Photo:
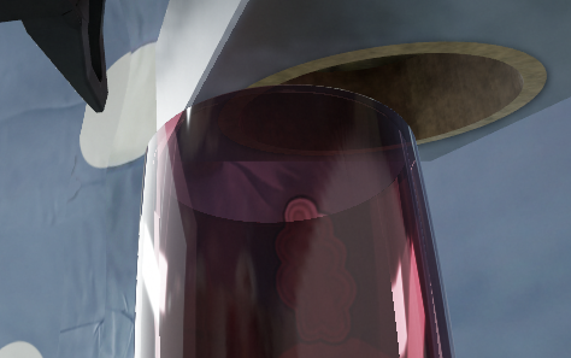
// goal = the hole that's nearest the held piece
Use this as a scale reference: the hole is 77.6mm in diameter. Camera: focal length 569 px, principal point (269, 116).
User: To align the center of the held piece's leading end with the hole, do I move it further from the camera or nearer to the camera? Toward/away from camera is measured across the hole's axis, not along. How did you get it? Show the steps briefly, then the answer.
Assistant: Leading end at (280, 168), hole at (375, 112)
Gap along the axis ≈ 12.1 mm
Pushed straight in, it lands at (276, 127)
Its miss has a component of 3.1 px further from the camera
Scale that way ≈ 1.06 px/mm
Offset = 3.1 / 1.06 = 2.9 mm
Final answer: nearer
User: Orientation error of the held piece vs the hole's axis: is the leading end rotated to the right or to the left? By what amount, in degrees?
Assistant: 0°
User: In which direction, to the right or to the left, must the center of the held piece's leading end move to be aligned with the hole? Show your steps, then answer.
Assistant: Leading end at (280, 168), hole at (375, 112)
Gap along the axis ≈ 12.1 mm
Pushed straight in, it lands at (276, 127)
Its miss has a component of 99.9 px to the left
Scale that way ≈ 3.51 px/mm
Offset = 99.9 / 3.51 = 28.5 mm
Final answer: right
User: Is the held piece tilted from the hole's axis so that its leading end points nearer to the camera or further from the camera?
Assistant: further
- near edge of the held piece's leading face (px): (258, 85)
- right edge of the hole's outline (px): (517, 95)
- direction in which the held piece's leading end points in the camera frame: [-0.05, -0.81, 0.58]
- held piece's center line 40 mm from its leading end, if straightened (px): (294, 316)
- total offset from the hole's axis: 28.6 mm
